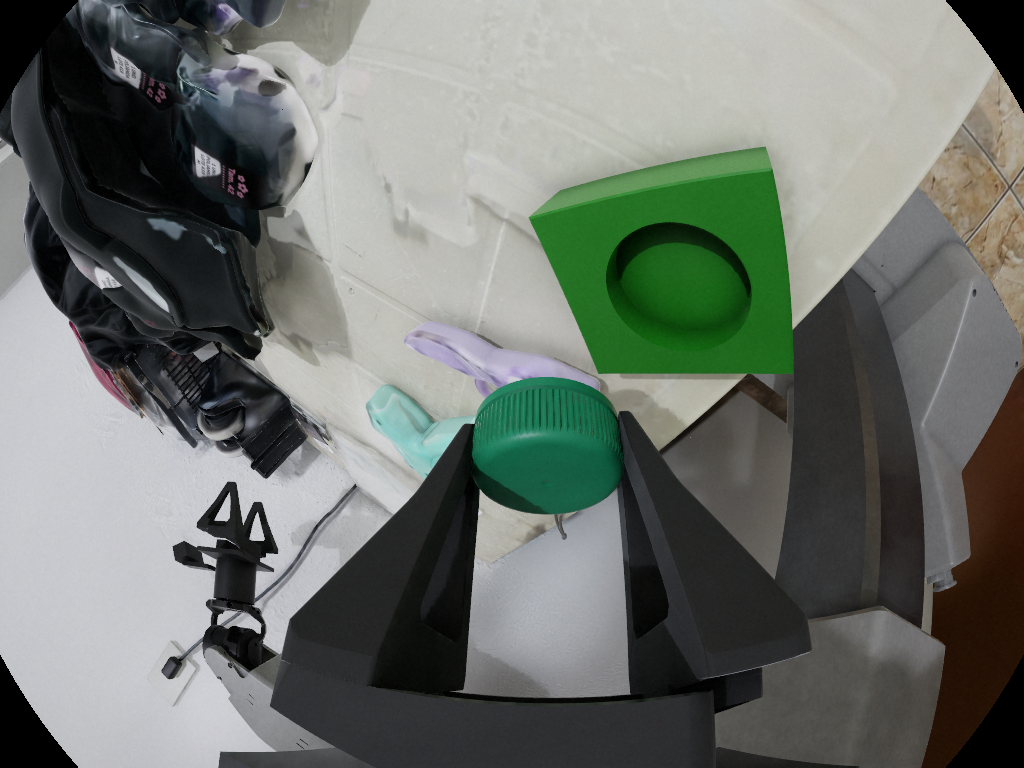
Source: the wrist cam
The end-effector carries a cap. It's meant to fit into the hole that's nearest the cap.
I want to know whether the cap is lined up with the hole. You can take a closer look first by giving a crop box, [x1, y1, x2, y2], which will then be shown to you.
[470, 120, 940, 590]
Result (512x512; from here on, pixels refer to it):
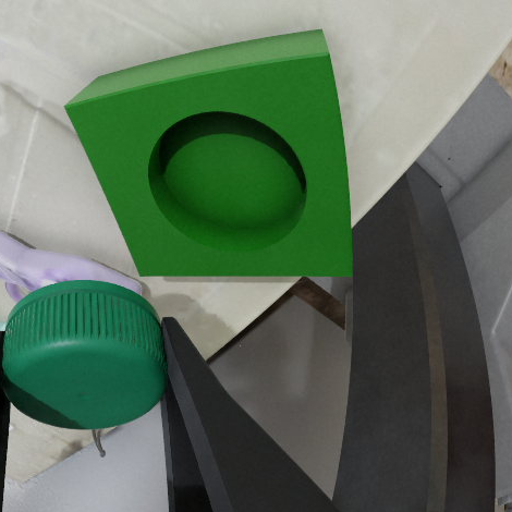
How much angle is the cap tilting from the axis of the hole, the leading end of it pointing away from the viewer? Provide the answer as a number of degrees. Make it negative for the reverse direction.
+10
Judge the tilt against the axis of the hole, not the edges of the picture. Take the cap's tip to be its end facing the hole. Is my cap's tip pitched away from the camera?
Yes.
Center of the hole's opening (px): [225, 188]
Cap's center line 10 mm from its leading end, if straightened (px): [67, 365]
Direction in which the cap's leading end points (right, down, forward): [0.06, -0.70, 0.71]
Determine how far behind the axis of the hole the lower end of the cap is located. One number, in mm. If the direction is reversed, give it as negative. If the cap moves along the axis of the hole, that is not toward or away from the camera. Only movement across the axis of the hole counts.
+34.6
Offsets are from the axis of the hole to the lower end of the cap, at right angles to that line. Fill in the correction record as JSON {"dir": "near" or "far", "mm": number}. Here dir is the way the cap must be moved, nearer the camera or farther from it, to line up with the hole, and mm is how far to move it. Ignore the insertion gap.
{"dir": "near", "mm": 34.6}
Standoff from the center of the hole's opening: 41.4 mm
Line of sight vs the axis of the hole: 33°
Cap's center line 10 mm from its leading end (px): [83, 366]
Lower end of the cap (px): [83, 336]
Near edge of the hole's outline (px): [258, 120]
